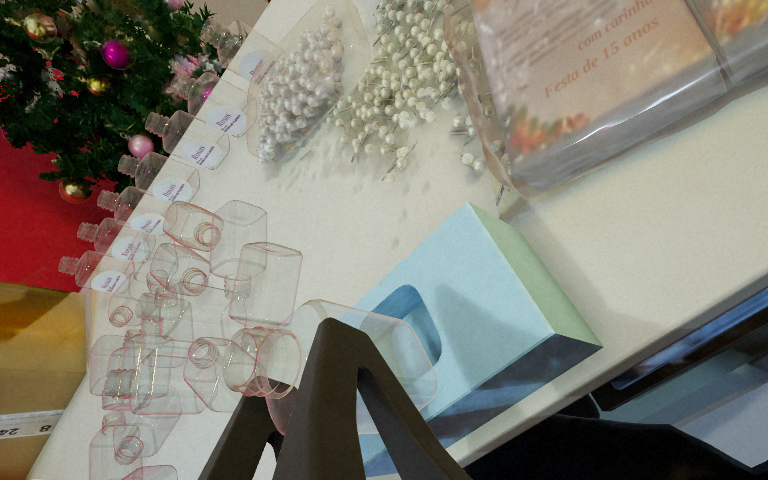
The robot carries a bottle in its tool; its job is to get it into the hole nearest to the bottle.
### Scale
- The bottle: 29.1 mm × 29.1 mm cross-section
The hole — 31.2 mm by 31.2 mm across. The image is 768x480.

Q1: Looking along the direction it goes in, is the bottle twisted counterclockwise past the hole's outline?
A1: Yes.

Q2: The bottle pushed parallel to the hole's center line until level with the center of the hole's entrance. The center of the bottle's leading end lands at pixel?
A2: (399, 375)

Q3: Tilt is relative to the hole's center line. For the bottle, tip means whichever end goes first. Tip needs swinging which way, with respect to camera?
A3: Toward the camera.

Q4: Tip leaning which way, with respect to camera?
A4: Away from the camera.

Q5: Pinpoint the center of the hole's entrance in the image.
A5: (396, 339)

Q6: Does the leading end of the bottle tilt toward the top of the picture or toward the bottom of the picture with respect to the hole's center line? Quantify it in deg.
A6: 1° down

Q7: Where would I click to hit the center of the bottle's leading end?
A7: (396, 375)

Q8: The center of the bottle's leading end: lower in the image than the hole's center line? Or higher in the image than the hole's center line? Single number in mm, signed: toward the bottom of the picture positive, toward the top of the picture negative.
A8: 11

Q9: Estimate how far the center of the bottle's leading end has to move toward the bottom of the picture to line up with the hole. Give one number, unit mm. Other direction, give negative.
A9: -11

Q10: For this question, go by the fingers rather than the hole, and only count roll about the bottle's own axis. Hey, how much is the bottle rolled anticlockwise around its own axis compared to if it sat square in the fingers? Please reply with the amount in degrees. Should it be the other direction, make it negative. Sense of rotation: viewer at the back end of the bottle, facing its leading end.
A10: 3

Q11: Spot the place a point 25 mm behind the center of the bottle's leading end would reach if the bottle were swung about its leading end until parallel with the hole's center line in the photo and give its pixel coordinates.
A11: (338, 370)

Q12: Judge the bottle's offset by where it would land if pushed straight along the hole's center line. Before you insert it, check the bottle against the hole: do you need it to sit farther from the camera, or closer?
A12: Farther

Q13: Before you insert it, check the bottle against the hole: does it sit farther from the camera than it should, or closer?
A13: Closer

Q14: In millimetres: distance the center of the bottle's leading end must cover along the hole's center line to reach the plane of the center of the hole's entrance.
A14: 1 mm

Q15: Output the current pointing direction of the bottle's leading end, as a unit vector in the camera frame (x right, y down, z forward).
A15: [0.63, 0.28, 0.73]
